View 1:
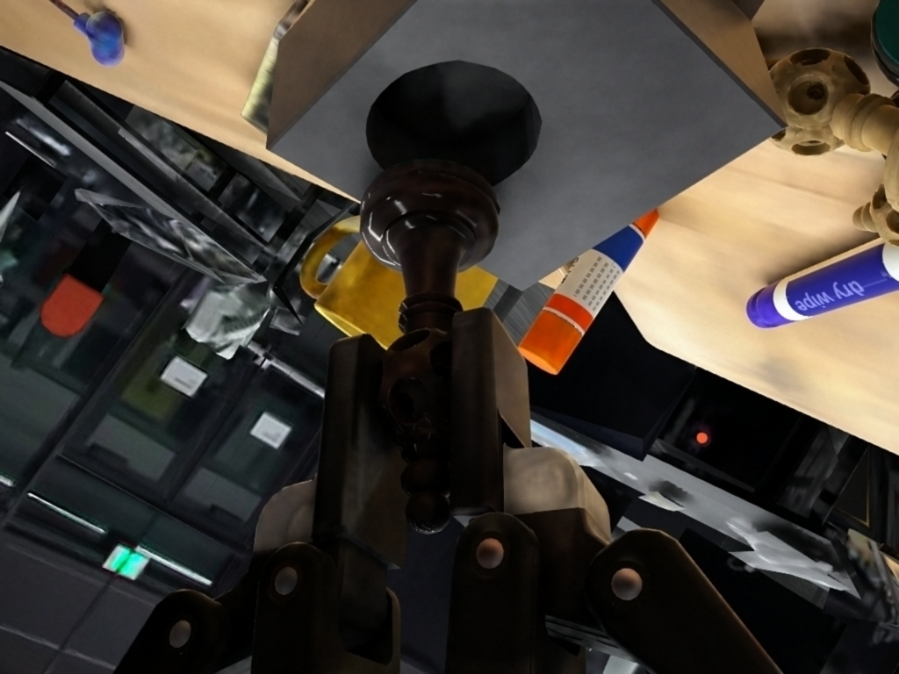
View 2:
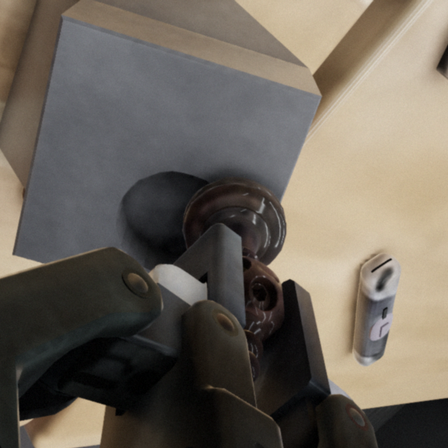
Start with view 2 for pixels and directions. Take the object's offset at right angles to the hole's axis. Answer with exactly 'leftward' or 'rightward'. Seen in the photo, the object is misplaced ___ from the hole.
rightward

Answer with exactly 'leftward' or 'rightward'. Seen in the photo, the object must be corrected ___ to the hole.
leftward

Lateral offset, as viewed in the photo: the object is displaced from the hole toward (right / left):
Right

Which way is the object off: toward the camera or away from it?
Toward the camera, 4.1 mm.
